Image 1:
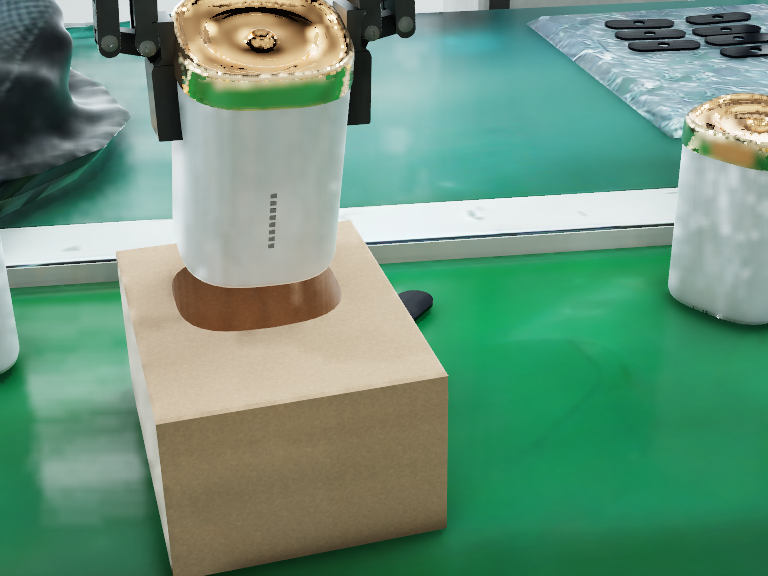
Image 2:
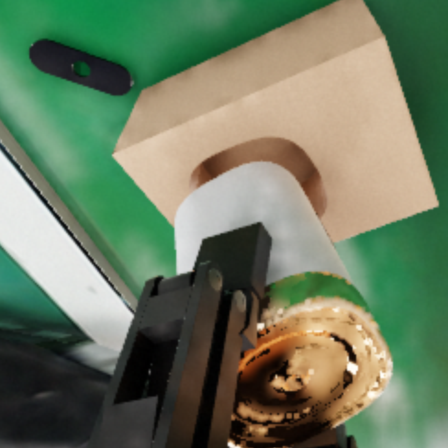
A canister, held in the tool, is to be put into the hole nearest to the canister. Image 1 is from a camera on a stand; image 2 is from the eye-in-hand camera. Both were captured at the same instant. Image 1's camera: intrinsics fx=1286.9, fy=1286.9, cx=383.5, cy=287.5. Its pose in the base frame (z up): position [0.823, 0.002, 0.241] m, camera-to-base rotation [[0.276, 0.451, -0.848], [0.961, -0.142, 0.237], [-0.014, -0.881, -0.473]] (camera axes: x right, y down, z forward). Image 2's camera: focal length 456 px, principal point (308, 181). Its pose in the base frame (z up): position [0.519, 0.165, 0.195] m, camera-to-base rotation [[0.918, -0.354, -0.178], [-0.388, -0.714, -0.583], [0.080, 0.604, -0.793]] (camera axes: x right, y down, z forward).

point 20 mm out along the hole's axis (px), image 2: (260, 229)
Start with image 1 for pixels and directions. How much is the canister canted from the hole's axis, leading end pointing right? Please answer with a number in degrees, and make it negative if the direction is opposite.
-5
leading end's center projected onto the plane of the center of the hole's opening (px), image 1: (256, 281)
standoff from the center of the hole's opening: 15 mm
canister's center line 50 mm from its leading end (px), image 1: (258, 104)
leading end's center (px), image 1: (253, 238)
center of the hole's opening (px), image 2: (260, 195)
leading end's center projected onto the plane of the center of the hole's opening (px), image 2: (248, 197)
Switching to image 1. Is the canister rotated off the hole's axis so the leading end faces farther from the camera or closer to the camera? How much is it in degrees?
farther, 13 degrees
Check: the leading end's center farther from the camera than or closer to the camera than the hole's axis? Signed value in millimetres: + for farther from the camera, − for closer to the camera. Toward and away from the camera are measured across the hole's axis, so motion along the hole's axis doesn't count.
+5
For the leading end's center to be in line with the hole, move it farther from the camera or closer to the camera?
closer
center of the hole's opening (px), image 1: (256, 288)
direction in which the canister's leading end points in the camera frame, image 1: [-0.10, 0.76, 0.65]
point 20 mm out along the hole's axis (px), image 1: (252, 231)
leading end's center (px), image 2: (248, 222)
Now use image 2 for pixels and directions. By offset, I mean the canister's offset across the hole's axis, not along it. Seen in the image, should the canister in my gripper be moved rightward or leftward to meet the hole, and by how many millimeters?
Rightward, 5 mm
